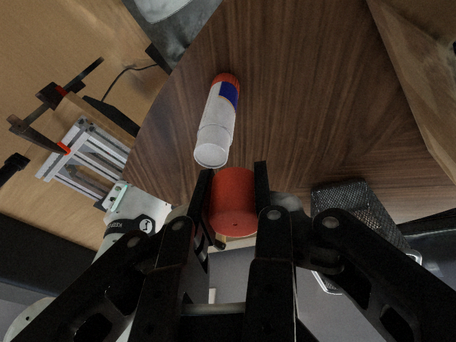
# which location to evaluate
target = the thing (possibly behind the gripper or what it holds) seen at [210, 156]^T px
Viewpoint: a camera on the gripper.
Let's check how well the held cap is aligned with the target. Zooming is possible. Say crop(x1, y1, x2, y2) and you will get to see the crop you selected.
crop(180, 90, 320, 230)
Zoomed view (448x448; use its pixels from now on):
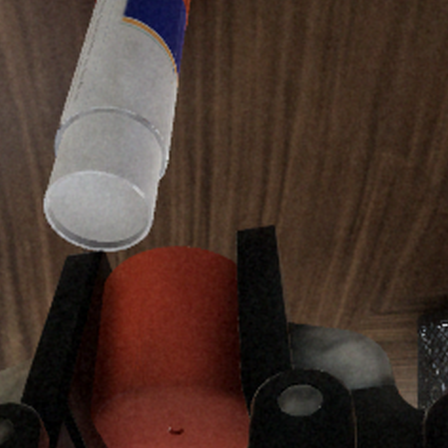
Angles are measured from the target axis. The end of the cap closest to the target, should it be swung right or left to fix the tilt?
It should be swung right.
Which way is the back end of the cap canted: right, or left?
It's canted right.
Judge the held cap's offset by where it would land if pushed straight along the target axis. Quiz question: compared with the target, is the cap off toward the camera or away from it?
Toward it
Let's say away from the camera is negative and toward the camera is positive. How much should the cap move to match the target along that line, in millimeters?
-9.8 mm
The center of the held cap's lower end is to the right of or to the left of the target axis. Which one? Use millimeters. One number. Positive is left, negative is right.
-17.7
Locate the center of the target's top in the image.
[98, 213]
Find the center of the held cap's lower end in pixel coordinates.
[179, 299]
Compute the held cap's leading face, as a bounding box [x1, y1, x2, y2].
[103, 245, 256, 346]
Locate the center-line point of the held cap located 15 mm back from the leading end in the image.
[177, 371]
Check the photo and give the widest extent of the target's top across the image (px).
110
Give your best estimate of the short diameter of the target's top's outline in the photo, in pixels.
78
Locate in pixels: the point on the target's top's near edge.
[102, 171]
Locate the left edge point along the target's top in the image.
[43, 204]
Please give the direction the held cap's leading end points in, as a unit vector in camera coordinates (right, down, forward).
[0.04, -0.72, 0.69]
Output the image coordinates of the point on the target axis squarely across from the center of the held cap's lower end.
[76, 318]
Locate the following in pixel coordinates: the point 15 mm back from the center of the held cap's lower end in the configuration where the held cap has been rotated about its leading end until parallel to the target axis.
[172, 371]
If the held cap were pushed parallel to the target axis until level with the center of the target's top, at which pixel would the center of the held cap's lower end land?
[189, 192]
